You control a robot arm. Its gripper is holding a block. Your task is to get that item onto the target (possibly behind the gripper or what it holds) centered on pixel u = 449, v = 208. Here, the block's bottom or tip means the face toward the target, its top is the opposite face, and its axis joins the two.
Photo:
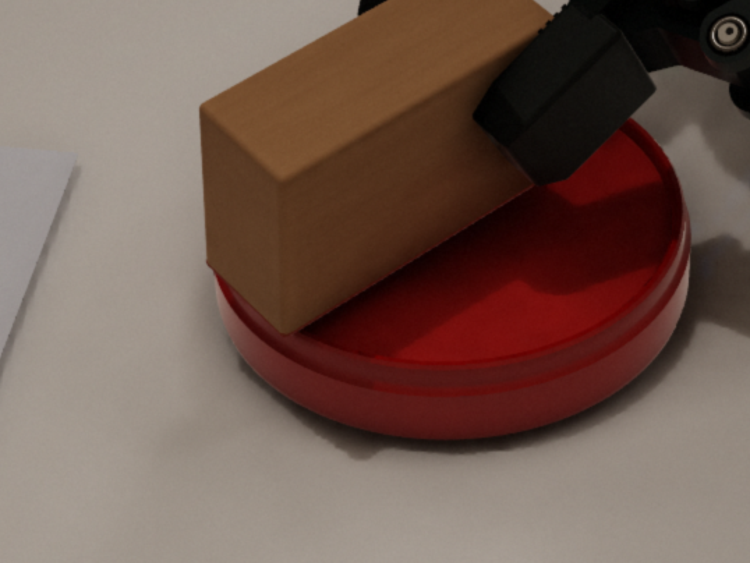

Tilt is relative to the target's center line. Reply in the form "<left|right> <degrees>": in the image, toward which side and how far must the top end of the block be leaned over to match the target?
left 4
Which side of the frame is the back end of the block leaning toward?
Right
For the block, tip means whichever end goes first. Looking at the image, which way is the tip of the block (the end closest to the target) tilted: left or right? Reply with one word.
left
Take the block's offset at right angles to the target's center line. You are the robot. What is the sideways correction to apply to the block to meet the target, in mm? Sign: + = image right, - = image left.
+9.7 mm
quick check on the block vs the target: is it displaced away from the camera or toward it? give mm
toward the camera, 5.9 mm
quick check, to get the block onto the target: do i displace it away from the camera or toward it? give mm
away from the camera, 5.9 mm
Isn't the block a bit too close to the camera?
Yes
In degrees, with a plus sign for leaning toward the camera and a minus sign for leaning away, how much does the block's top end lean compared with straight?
+7°
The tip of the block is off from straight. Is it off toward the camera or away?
away
